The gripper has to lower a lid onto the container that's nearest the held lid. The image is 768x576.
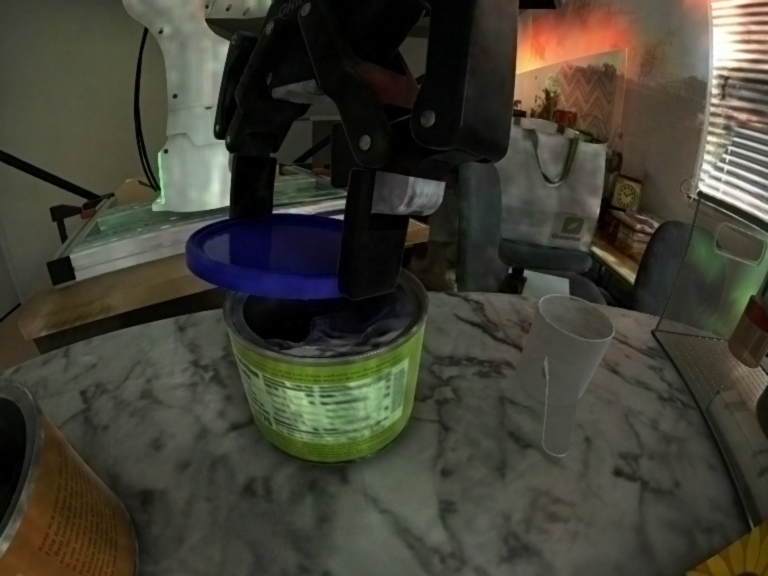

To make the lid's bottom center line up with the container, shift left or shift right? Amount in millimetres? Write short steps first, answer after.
Bottom at (293, 253), container at (325, 291)
Gap along the axis ≈ 13.8 mm
Pushed straight on, it lands at (296, 283)
Its miss has a component of 28.5 px left
Scale that way ≈ 2.4 px/mm
Offset = 28.5 / 2.4 = 11.9 mm
Final answer: right, 11.9 mm
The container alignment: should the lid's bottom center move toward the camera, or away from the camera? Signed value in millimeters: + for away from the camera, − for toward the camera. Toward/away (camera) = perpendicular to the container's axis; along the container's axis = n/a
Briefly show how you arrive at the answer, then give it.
Bottom at (293, 253), container at (325, 291)
Gap along the axis ≈ 13.8 mm
Pushed straight on, it lands at (296, 283)
Its miss has a component of 9.6 px away from the camera
Scale that way ≈ 1.16 px/mm
Offset = 9.6 / 1.16 = 8.3 mm
Final answer: -8.3
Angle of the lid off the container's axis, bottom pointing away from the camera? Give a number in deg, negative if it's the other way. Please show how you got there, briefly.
Bottom at (293, 253)
10 mm back along its center line: (295, 229)
If it were straight, that would be at (292, 230)
The difference has a component of 0.6 px away from the camera
At about 0.82 px/mm, that's 0.6 / 0.82 = 0.7 mm
Its tail end leans asin(0.7 / 10) = 4° that way, so its bottom points toward the camera
Final answer: -4
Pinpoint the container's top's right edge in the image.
(424, 284)
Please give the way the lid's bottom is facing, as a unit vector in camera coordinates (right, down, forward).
[-0.14, 0.91, 0.39]
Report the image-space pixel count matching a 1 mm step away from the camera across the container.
1.2
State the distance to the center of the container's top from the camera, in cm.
13.5 cm
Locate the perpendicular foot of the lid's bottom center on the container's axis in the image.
(324, 260)
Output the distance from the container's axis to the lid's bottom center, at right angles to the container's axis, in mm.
14.5 mm
